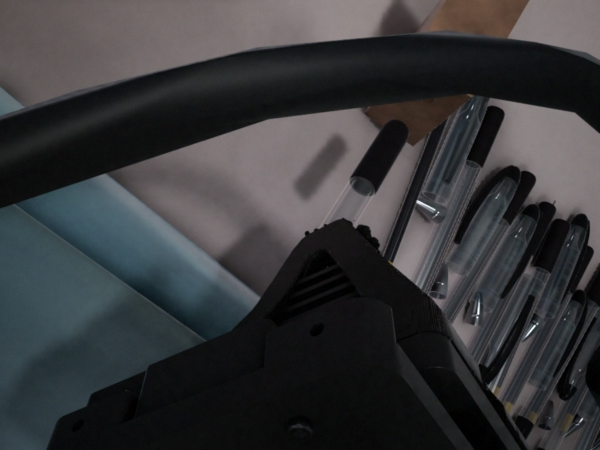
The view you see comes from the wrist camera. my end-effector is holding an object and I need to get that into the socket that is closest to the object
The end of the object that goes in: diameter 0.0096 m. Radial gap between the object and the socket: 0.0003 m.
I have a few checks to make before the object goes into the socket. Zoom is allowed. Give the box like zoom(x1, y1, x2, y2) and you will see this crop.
zoom(310, 60, 470, 220)
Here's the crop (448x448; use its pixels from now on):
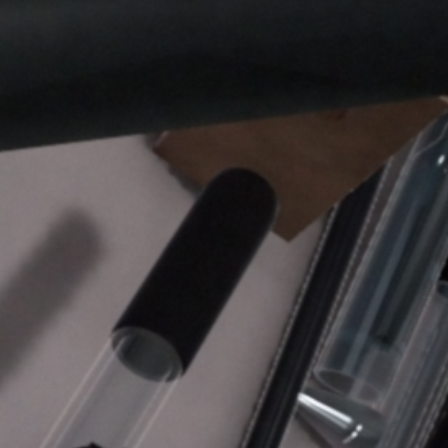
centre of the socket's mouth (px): (310, 93)
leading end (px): (247, 192)
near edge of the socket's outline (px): (321, 75)
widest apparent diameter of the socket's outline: 84 px
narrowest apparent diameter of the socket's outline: 41 px
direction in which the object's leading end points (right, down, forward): [0.47, -0.72, 0.51]
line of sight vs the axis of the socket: 61 degrees
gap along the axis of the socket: 16 mm
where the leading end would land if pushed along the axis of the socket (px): (309, 90)

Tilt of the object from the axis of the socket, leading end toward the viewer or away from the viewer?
away

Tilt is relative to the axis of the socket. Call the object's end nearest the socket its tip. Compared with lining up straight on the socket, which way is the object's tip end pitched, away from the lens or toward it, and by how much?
Away from the lens, 16°

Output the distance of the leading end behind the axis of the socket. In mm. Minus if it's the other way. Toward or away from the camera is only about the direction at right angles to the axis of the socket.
0
